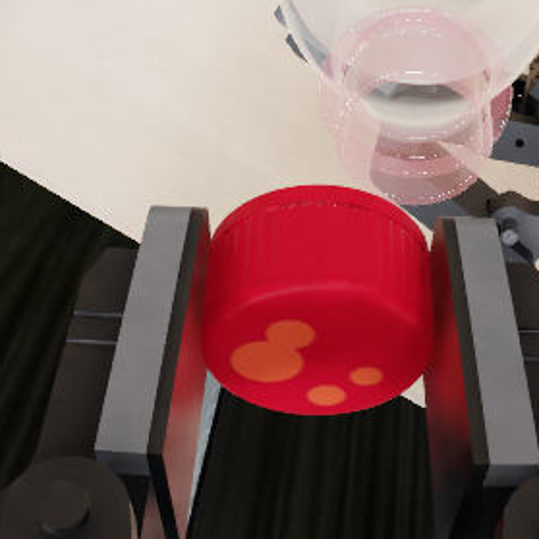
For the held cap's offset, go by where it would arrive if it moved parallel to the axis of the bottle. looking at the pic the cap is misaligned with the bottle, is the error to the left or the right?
to the left

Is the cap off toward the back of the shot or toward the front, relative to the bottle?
Toward the back

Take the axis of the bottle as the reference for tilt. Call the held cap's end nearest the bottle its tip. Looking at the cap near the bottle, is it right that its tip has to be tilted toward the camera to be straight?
No

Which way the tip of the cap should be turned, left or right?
It should be turned to the right.

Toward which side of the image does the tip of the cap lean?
Left

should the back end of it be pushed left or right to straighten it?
left
